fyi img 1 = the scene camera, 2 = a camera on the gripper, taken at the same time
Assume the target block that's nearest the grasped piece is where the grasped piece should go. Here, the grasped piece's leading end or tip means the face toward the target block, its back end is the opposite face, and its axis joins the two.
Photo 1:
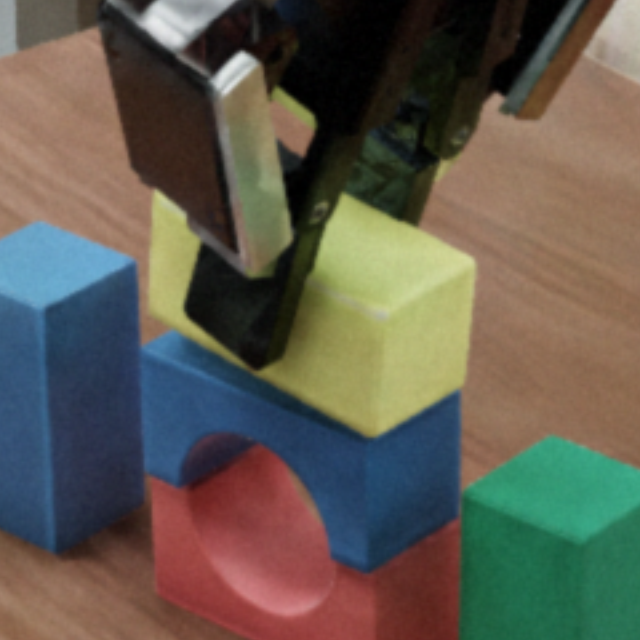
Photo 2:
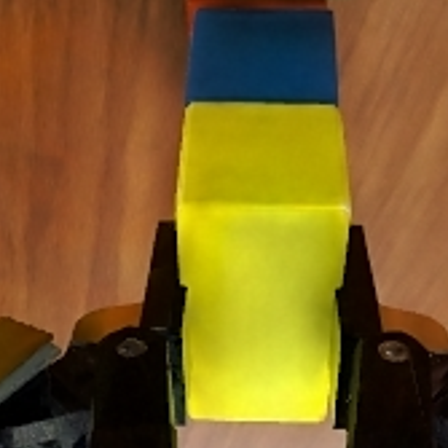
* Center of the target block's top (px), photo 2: [259, 209]
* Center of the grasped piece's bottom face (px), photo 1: [304, 351]
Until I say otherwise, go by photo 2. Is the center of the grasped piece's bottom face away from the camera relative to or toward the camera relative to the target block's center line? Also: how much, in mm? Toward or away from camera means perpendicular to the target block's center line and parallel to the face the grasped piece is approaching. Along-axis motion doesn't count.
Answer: 2 mm toward
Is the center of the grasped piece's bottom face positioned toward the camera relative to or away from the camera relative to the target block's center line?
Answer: Toward
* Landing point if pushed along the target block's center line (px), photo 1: [304, 369]
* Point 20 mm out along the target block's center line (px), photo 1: [297, 276]
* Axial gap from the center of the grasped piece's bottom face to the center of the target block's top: 4 mm
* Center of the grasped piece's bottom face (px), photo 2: [259, 219]
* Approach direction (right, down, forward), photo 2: [0.03, -0.75, 0.66]
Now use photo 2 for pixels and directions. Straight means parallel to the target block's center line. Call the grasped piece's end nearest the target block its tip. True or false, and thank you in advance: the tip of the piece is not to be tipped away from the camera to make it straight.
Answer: True
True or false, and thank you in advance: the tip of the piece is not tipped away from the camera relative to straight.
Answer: False
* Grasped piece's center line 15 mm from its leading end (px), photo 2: [259, 271]
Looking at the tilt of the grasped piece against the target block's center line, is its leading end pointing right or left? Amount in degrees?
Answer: 0.1° left
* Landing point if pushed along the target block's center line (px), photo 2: [260, 204]
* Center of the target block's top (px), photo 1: [298, 366]
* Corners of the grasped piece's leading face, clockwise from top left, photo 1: [143, 316], [241, 265], [468, 386], [371, 443]
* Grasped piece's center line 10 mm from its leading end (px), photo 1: [308, 308]
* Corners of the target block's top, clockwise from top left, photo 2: [182, 100], [341, 102], [320, 296], [194, 294]
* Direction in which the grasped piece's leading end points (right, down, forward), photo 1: [-0.06, 0.81, 0.59]
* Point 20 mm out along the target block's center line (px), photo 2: [258, 285]
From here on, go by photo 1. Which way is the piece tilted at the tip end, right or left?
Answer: Left
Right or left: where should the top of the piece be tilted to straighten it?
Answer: left
